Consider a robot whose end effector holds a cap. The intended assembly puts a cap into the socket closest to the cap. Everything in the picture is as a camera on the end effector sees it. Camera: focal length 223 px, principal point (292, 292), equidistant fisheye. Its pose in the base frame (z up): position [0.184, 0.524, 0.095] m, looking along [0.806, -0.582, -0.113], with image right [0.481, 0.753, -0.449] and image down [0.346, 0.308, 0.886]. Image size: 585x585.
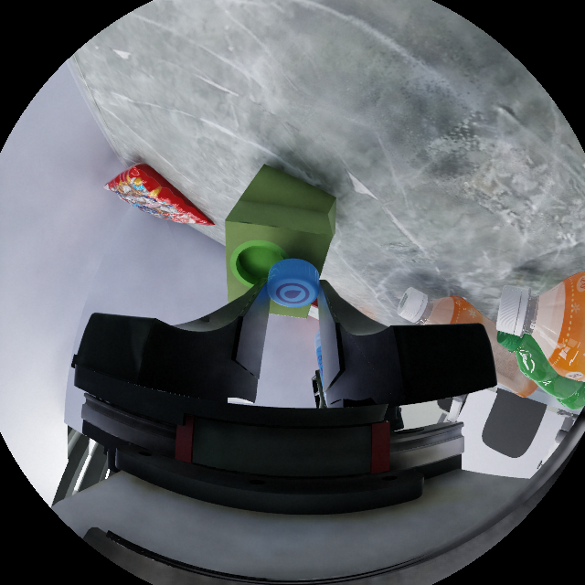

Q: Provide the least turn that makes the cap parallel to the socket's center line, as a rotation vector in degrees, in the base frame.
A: [-4, -6, 3]
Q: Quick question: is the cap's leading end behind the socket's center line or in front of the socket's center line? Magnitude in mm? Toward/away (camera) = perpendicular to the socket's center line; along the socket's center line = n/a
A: 0 mm
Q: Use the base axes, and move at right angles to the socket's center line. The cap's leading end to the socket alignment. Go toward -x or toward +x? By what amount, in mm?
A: -x, 13 mm
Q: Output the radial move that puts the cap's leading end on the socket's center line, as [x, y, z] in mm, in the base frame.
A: [-13.4, -16.7, 7.4]
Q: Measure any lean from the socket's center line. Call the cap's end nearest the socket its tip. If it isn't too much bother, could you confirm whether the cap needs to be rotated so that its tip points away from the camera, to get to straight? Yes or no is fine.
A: Yes
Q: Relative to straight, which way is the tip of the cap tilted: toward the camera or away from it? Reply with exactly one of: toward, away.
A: toward
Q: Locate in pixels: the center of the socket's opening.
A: (260, 267)
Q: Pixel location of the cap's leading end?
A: (293, 277)
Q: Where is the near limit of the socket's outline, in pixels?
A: (262, 245)
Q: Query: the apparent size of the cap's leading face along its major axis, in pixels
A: 50 px
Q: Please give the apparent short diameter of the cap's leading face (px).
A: 34 px
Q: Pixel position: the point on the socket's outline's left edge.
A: (235, 263)
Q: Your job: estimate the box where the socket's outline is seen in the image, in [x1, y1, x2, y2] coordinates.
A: [235, 245, 285, 286]
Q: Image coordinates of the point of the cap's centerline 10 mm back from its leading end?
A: (293, 288)
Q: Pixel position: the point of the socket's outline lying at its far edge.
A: (259, 285)
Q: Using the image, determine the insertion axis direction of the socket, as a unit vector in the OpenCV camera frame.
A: [0.04, -0.69, 0.72]
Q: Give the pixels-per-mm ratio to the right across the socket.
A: 1.5
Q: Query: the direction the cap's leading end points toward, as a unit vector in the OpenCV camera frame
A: [0.05, -0.78, 0.62]
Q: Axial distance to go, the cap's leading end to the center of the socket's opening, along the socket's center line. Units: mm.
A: 5 mm
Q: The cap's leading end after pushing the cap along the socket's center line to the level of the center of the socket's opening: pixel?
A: (294, 272)
